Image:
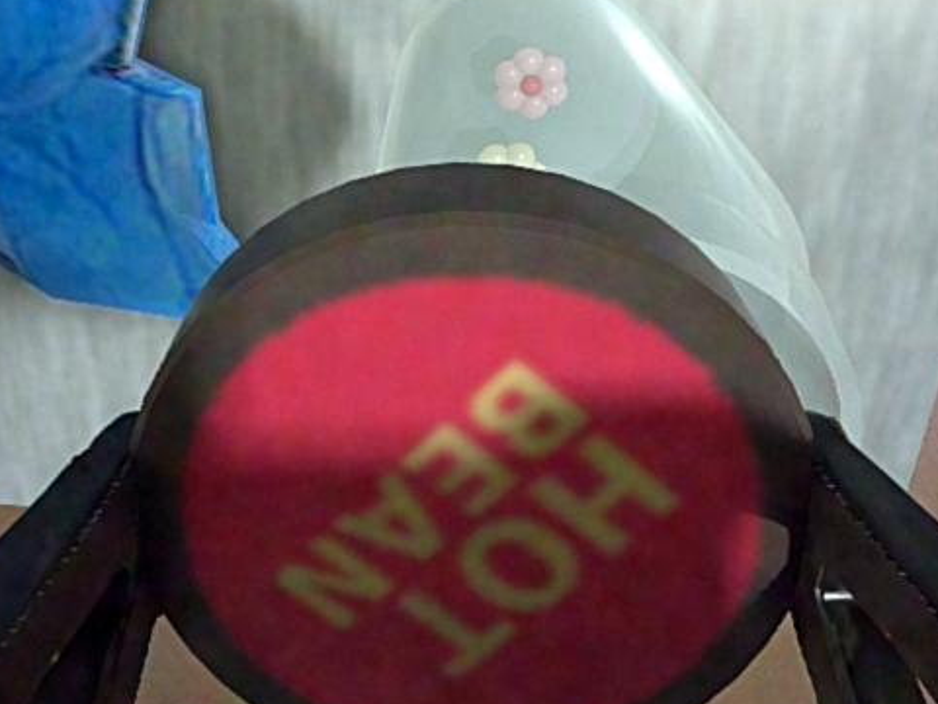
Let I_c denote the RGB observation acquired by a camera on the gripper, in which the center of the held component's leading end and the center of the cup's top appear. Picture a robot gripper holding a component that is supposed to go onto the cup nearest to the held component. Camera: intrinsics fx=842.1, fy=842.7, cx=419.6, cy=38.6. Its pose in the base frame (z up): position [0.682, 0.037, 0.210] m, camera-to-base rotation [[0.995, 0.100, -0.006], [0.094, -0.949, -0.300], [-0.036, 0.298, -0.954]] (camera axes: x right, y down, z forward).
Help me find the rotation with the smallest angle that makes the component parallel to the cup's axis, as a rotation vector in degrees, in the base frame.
[1, 0, 0]

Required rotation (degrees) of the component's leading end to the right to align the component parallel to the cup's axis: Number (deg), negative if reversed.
+1

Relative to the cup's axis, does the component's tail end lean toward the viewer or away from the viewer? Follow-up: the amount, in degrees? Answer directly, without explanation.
toward, 1 degree

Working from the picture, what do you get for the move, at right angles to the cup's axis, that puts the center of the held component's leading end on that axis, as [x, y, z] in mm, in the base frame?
[18.7, -3.3, 0.0]

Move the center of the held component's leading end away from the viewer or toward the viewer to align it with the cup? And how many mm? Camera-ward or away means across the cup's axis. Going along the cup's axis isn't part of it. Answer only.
away, 7.7 mm

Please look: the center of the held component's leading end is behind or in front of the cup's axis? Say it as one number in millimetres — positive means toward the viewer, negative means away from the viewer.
+7.7

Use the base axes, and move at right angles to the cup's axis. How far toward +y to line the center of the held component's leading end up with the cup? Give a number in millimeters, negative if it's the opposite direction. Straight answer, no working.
-3.3

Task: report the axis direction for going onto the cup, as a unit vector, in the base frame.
[0.00, 0.00, -1.00]

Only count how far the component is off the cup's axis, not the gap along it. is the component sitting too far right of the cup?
no

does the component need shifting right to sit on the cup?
yes

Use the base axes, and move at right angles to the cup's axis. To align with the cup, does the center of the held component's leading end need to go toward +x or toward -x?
+x

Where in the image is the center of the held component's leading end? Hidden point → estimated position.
(466, 446)

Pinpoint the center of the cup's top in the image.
(613, 446)

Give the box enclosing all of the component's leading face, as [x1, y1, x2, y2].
[159, 164, 779, 676]

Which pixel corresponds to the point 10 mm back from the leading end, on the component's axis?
(468, 517)

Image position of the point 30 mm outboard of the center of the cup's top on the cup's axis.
(674, 700)

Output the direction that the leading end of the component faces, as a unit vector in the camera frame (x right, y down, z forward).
[0.03, -0.28, 0.96]

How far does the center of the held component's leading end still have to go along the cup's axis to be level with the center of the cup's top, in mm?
6.0 mm

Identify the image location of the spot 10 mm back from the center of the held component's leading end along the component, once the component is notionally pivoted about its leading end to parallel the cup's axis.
(467, 519)

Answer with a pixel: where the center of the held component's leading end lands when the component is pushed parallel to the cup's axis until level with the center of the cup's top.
(465, 409)
